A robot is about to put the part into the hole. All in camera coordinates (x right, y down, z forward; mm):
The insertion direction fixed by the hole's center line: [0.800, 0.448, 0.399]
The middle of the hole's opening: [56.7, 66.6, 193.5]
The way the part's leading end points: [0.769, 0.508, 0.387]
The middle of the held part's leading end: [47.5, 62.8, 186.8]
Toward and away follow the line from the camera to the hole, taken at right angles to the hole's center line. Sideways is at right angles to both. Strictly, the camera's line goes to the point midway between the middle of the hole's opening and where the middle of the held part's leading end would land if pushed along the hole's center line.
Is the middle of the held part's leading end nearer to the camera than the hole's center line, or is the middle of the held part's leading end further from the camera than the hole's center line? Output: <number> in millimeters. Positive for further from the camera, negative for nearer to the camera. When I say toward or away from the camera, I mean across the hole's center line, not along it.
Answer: -1.9

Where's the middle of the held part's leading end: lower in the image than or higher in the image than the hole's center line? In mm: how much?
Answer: Lower, 1.6 mm

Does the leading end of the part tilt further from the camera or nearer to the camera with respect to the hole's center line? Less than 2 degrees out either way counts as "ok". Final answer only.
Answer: ok

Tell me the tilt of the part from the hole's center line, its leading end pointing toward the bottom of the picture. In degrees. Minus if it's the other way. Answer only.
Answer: 4
